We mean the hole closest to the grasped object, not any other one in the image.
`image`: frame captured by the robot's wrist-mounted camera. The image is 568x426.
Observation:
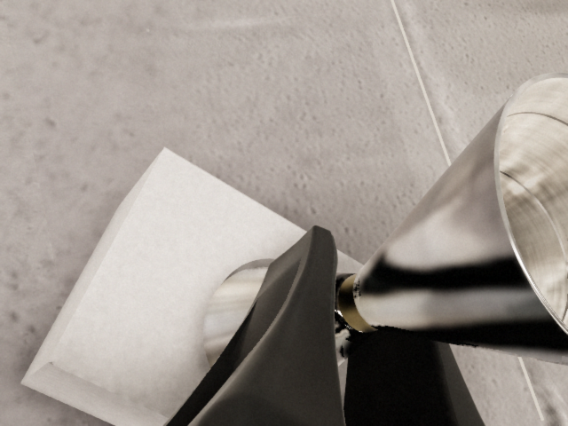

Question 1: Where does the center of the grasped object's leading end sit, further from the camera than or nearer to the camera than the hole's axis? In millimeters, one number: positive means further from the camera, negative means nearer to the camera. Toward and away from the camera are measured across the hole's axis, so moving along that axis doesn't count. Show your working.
Leading end at (269, 335), hole at (277, 329)
Gap along the axis ≈ 1.9 mm
Pushed straight in, it lands at (266, 336)
Its miss has a component of 13.1 px nearer to the camera
Scale that way ≈ 2.95 px/mm
Offset = 13.1 / 2.95 = 4.4 mm
Answer: -4.4

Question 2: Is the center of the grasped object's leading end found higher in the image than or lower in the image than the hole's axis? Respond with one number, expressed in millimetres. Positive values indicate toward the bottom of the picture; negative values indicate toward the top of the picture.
+1.0

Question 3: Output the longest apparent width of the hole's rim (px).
148 px

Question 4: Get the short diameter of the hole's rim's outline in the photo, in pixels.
128 px

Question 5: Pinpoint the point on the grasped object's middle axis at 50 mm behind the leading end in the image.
(366, 301)

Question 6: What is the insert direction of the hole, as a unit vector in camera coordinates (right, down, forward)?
[-0.47, 0.32, 0.83]

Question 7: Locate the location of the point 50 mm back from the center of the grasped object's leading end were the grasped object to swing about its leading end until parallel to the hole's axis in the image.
(366, 301)

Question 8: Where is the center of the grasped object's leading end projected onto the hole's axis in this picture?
(280, 328)

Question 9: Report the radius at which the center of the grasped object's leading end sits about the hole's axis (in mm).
4.5 mm
